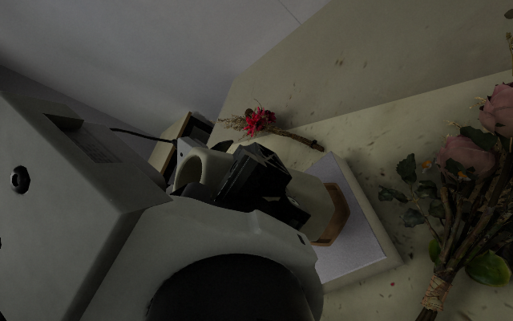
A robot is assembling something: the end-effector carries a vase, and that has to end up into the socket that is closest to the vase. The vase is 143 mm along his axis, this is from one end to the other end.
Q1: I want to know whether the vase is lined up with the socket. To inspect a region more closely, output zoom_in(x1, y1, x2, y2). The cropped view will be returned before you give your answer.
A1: zoom_in(120, 11, 430, 321)
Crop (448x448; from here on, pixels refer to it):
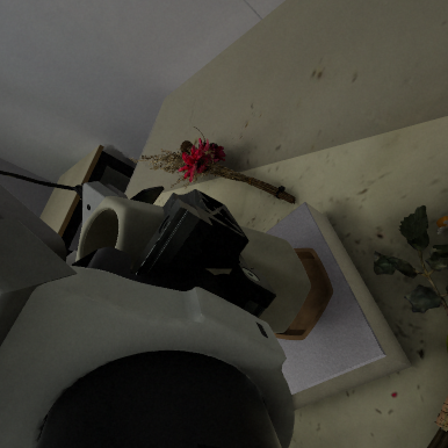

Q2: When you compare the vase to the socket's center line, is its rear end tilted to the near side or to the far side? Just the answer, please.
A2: near side

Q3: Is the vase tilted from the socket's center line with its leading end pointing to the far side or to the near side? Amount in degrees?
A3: 13.3° to the far side

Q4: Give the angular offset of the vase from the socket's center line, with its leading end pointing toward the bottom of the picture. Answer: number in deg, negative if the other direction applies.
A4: -5.1

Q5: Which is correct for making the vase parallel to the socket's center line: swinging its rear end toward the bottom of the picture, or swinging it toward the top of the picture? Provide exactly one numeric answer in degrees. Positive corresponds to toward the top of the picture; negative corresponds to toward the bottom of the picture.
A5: 5.1

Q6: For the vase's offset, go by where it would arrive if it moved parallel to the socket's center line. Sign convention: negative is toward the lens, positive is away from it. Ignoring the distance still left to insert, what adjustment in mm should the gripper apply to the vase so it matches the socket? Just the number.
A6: 8.8
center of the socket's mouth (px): x=286, y=291
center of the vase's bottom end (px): x=264, y=284
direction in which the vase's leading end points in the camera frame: [0.67, 0.29, 0.68]
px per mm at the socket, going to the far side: 1.0
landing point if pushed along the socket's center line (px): x=293, y=297
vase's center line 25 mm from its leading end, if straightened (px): x=241, y=273
